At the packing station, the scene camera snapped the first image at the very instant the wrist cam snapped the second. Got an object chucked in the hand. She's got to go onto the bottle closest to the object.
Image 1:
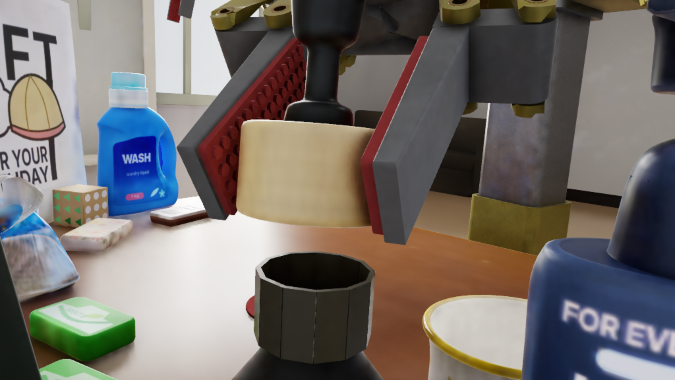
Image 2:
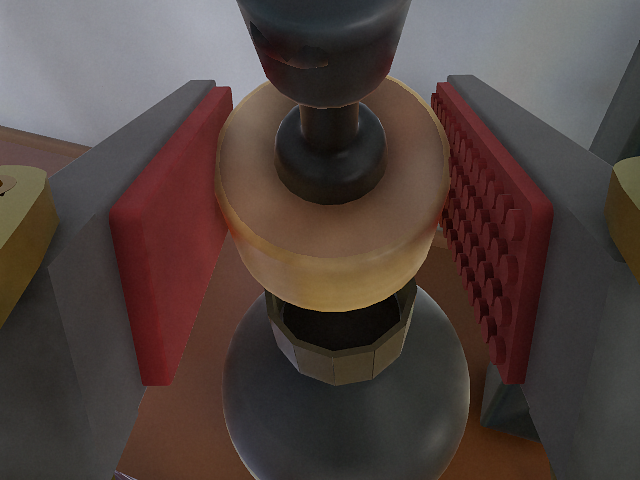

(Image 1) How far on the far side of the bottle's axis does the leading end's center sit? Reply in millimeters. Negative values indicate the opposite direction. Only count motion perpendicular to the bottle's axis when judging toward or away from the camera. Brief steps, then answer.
Image 1: leading end at [311, 216], bottle at [316, 269]
Image 2: leading end at [333, 218], bottle at [338, 283]
Let g be the gap along the axis, d the offset away from image 1's camera, and s the offset to the right in image 1
s ≈ -1.7 mm
In image 1 it looks 13.0 mm out along the axis: 0.94 g + 0.33 d = 13.0
In image 2 it looks 12.2 mm out along the axis: 0.44 g - 0.84 d - 0.33 s = 12.2
Solving: g = 15.8 mm, d = -5.6 mm
=> -5.6
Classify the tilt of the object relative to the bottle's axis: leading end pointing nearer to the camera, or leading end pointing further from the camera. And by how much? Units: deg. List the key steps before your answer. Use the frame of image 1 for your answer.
Leading end at [311, 216]
50 mm back along its center line: [327, 11]
If it were straight, that would be at [321, 5]
The difference has a component of 3.8 px further from the camera
At about 0.76 px/mm, that's 3.8 / 0.76 = 5.0 mm
Its tail end leans asin(5.0 / 50) = 6° that way, so its leading end points nearer to the camera
=> 6 degrees nearer
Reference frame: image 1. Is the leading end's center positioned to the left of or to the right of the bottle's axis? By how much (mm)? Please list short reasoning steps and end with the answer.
Leading end at [311, 216], bottle at [316, 269]
Gap along the axis ≈ 15.8 mm
Pushed straight on, it lands at [309, 276]
Its miss has a component of 6.7 px to the left
Scale that way ≈ 3.84 px/mm
Offset = 6.7 / 3.84 = 1.7 mm
=> 1.7 mm left
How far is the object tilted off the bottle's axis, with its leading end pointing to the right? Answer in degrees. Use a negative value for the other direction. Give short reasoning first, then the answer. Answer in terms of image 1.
Leading end at [311, 216]
50 mm back along its center line: [327, 11]
If it were straight, that would be at [321, 5]
The difference has a component of 6.0 px to the right
At about 4.23 px/mm, that's 6.0 / 4.23 = 1.4 mm
Its tail end leans asin(1.4 / 50) = 2° that way, so its leading end points to the left
=> -2
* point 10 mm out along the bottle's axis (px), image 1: [317, 232]
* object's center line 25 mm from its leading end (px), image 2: [330, 143]
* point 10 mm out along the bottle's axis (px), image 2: [337, 260]
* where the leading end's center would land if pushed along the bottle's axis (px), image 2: [335, 258]
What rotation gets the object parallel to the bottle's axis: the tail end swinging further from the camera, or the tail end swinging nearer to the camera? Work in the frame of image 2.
further
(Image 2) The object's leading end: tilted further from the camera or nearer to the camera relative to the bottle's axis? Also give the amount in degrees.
6 degrees further
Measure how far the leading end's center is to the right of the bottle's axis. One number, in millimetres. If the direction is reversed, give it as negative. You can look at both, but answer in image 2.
-0.4
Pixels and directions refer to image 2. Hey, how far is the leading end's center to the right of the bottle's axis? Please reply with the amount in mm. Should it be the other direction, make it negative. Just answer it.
-0.4
